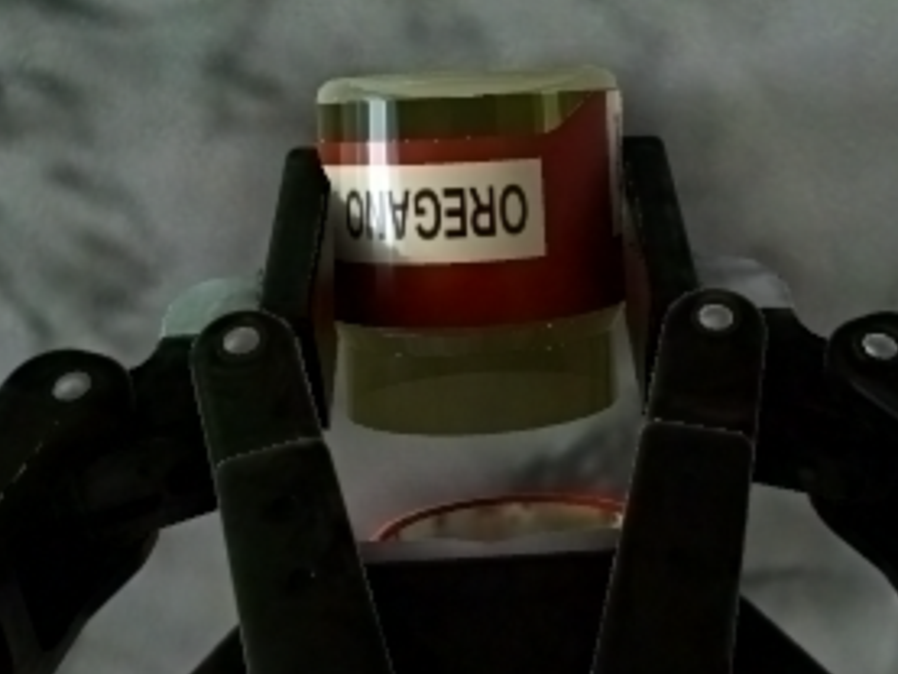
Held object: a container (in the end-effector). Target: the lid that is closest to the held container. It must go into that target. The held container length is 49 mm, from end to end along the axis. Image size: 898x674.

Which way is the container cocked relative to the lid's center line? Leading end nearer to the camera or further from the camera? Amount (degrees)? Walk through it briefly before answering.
If it were straight, the container would be seen about 79° from end-on
It's seen about 77° from end-on
Its back end leans 79 - 77 = 2° nearer to the camera, so its leading end points further from the camera
So: further, 2 degrees
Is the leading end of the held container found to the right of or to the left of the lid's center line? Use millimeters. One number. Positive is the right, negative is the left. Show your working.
Leading end at (483, 401), lid at (516, 534)
Gap along the axis ≈ 19.6 mm
Pushed straight in, it lands at (488, 535)
Its miss has a component of 28.6 px to the left
Scale that way ≈ 6.81 px/mm
Offset = 28.6 / 6.81 = 4.2 mm
So: -4.2
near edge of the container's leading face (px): (482, 436)
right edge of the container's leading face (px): (618, 392)
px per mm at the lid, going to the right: 6.8
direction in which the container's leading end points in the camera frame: [0.05, 1.00, -0.01]
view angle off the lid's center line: 73 degrees
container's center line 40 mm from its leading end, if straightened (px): (473, 130)
